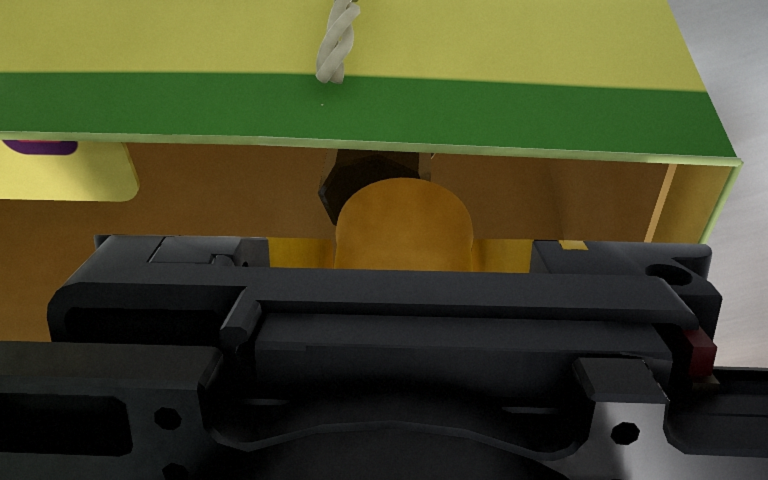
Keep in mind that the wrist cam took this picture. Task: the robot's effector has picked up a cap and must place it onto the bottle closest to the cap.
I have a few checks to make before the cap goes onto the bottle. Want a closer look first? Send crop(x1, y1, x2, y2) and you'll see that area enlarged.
crop(260, 100, 520, 360)
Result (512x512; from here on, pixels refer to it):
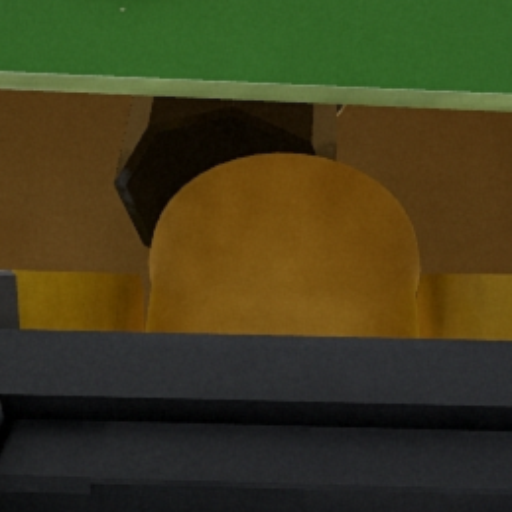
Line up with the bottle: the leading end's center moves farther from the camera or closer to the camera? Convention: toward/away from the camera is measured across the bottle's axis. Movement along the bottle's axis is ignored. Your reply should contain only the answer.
Closer
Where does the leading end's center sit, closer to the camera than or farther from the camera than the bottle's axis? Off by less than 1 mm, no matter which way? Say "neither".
Farther
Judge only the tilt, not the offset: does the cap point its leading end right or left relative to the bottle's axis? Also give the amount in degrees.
1 degree left
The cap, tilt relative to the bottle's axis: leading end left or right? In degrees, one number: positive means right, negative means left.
-1
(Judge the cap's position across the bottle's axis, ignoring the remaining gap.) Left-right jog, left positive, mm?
8.3 mm
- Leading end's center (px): (284, 257)
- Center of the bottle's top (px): (224, 195)
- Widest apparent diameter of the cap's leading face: 266 px
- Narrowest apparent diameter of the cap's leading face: 196 px
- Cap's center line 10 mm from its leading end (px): (282, 313)
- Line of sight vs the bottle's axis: 41 degrees
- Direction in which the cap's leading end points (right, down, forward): [0.04, -0.69, 0.73]
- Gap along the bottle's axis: 6.1 mm
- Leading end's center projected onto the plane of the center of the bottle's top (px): (286, 225)
